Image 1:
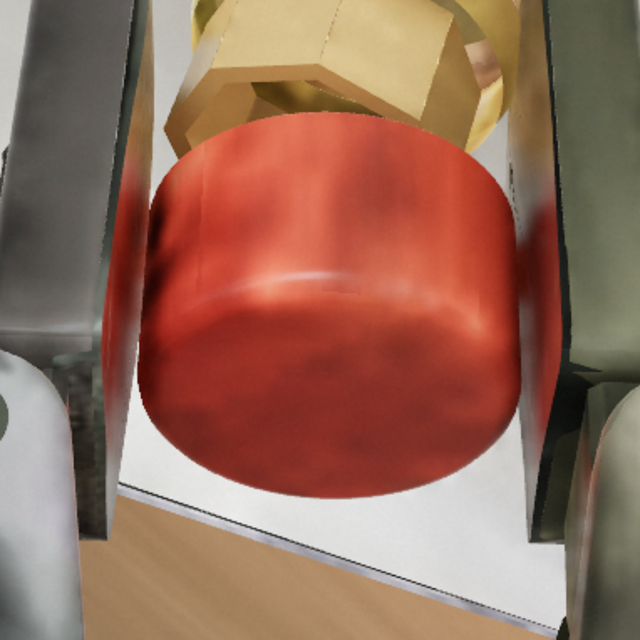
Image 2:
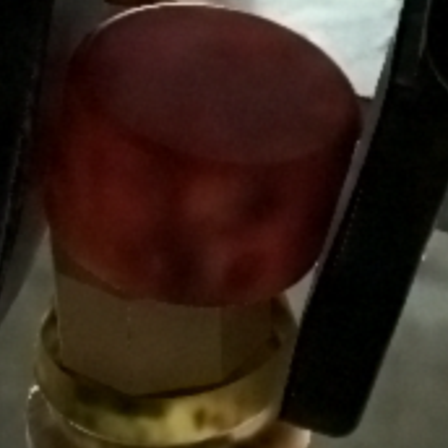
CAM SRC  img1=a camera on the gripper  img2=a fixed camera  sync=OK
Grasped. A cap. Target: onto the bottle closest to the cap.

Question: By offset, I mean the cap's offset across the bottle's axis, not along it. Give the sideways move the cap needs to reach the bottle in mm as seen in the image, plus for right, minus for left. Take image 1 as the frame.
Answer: -3 mm

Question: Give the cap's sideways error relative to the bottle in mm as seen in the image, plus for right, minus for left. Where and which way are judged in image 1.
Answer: +3 mm
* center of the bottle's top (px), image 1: (308, 164)
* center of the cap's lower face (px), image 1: (333, 230)
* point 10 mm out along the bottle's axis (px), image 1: (268, 276)
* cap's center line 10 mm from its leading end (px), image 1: (328, 354)
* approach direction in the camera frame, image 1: [0.17, -0.72, 0.67]
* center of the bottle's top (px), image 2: (160, 233)
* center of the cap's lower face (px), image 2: (187, 210)
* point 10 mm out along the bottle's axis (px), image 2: (156, 136)
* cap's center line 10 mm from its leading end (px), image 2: (209, 117)
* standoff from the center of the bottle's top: 4 mm
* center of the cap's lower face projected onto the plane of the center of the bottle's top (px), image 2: (188, 246)
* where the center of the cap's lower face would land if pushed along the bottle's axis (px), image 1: (347, 189)

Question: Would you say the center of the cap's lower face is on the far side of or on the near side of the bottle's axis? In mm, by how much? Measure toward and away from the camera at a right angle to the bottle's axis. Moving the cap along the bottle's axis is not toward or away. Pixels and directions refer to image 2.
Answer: 2 mm to the near side
